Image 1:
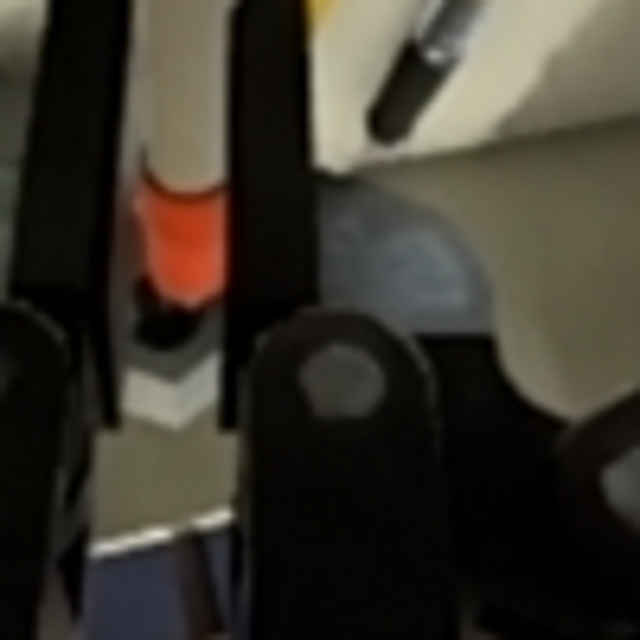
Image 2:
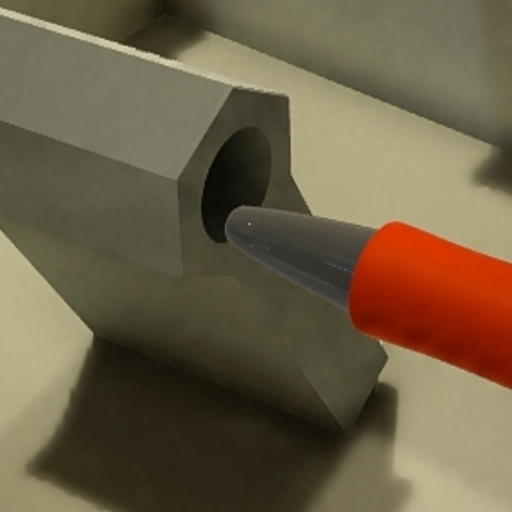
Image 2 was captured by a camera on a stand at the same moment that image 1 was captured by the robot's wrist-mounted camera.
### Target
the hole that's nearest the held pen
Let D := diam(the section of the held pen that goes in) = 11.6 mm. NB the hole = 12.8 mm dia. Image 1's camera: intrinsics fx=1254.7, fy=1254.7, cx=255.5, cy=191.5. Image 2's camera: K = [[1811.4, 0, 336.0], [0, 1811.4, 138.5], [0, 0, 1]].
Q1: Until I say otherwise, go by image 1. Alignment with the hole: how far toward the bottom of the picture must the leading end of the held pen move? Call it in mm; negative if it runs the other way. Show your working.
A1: Leading end at (190, 292), hole at (162, 310)
Gap along the axis ≈ 2.8 mm
Pushed straight in, it lands at (190, 297)
Its miss has a component of 14.0 px toward the top of the picture
Scale that way ≈ 6.39 px/mm
Offset = 14.0 / 6.39 = 2.2 mm
Answer: 2.2

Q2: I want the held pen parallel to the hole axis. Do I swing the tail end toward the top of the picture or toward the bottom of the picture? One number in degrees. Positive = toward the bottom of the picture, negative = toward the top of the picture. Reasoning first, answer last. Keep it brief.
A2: Leading end at (190, 292)
50 mm back along its center line: (190, 174)
If it were straight, that would be at (190, 180)
The difference has a component of 6.7 px toward the top of the picture
At about 8.31 px/mm, that's 6.7 / 8.31 = 0.8 mm
Its tail end leans asin(0.8 / 50) = 1° that way, so its leading end points toward the bottom of the picture
Answer: 1

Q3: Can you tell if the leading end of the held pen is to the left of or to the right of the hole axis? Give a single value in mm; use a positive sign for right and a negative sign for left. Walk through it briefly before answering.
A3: Leading end at (190, 292), hole at (162, 310)
Gap along the axis ≈ 2.8 mm
Pushed straight in, it lands at (190, 297)
Its miss has a component of 27.7 px right
Scale that way ≈ 6.58 px/mm
Offset = 27.7 / 6.58 = 4.2 mm
Answer: 4.2
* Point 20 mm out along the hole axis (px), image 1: (159, 275)
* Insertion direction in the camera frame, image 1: [-0.05, 0.33, 0.94]
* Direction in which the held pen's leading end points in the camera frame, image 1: [-0.05, 0.34, 0.94]
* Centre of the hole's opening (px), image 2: (237, 185)
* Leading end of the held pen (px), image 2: (234, 223)
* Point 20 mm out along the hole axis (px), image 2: (401, 240)
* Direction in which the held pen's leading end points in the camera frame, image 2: [-0.84, -0.28, 0.46]
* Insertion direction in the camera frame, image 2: [-0.84, -0.26, 0.47]
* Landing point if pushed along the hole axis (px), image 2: (212, 215)

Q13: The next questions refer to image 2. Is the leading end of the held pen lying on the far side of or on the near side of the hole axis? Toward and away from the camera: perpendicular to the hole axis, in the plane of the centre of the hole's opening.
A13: Near side

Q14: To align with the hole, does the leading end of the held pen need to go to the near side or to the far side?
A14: Far side

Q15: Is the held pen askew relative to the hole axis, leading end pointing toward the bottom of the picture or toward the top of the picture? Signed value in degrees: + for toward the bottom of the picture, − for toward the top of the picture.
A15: -1
